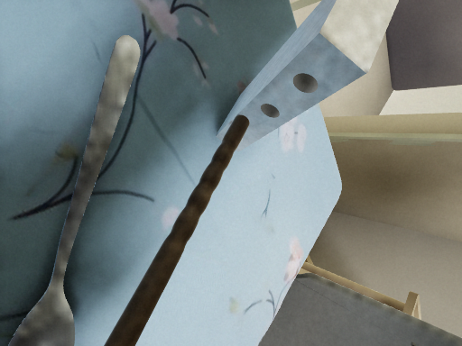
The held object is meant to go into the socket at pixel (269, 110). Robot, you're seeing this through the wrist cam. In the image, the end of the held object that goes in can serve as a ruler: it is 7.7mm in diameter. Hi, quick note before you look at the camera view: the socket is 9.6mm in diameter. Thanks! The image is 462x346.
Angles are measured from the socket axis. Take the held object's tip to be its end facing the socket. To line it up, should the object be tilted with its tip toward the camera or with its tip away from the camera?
Tilt it 13° with its tip toward the camera.
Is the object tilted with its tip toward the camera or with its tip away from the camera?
It's tilted 13° with its tip away from the camera.
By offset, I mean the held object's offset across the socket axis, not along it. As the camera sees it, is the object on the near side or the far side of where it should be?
the far side
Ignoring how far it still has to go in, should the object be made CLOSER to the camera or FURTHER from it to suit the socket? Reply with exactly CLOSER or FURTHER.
CLOSER
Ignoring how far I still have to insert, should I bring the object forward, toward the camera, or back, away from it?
I should bring it forward.
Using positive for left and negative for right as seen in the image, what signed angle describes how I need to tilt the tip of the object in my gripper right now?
-2°
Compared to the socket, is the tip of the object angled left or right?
Left.
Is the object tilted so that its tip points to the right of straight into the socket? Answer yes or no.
no
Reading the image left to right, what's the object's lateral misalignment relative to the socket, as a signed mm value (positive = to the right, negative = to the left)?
-9.1 mm
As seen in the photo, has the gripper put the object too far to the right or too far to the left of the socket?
It has put it too far to the left.
